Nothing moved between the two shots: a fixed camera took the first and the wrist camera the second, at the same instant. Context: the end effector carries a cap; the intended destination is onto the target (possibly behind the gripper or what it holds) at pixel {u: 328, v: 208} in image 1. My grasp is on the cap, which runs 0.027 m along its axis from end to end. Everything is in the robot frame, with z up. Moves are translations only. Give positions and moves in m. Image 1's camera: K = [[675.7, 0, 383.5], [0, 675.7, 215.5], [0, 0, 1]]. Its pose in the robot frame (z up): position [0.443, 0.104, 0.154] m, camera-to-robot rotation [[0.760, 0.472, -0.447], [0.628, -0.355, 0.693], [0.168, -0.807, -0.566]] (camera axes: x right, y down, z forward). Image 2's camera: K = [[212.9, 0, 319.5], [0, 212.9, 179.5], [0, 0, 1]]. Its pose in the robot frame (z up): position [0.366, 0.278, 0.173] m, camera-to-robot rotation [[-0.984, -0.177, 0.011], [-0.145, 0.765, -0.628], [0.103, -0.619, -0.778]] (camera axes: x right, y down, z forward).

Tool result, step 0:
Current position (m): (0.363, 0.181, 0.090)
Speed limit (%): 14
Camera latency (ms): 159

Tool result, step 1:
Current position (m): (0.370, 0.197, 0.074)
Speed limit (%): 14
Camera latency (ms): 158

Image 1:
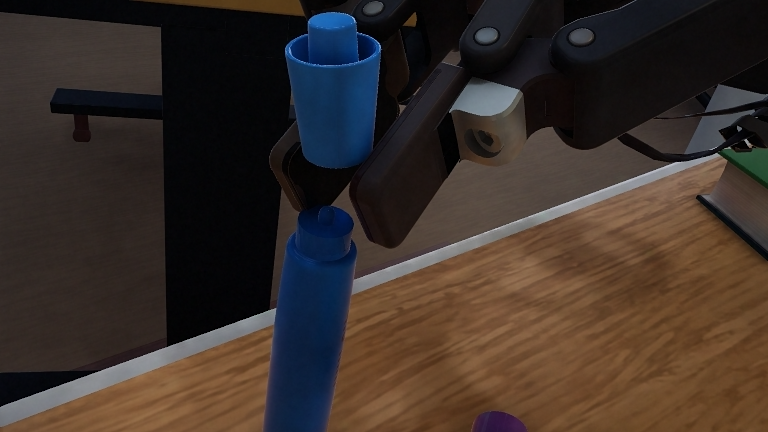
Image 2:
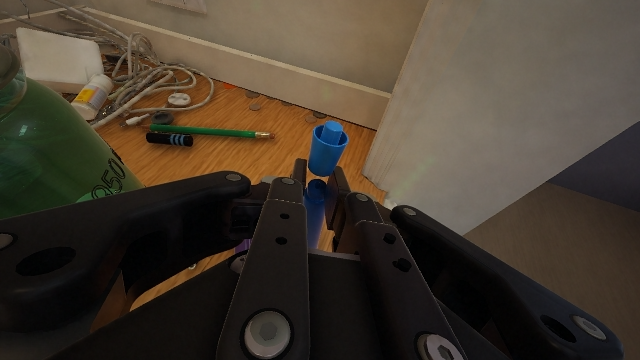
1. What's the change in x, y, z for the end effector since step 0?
(0.007, 0.016, -0.016)
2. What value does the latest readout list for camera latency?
158 ms
